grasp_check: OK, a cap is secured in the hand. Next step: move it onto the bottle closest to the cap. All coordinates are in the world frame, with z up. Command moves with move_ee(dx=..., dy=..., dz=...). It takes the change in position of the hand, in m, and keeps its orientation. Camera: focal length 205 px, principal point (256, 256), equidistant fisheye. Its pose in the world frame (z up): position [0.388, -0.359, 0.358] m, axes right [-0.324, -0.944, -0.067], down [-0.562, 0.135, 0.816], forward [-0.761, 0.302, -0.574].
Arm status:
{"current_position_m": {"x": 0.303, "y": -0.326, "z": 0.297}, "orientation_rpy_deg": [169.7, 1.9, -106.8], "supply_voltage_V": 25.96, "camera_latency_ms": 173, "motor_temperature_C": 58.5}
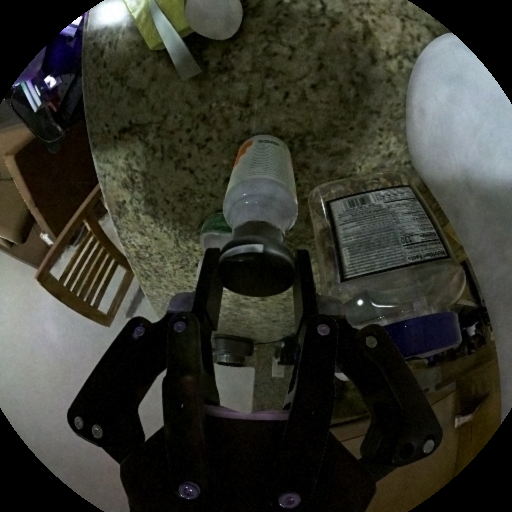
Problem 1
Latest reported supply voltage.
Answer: 25.96 V
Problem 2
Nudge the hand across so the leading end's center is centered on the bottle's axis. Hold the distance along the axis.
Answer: move_ee(dx=0.000, dy=0.000, dz=0.000)
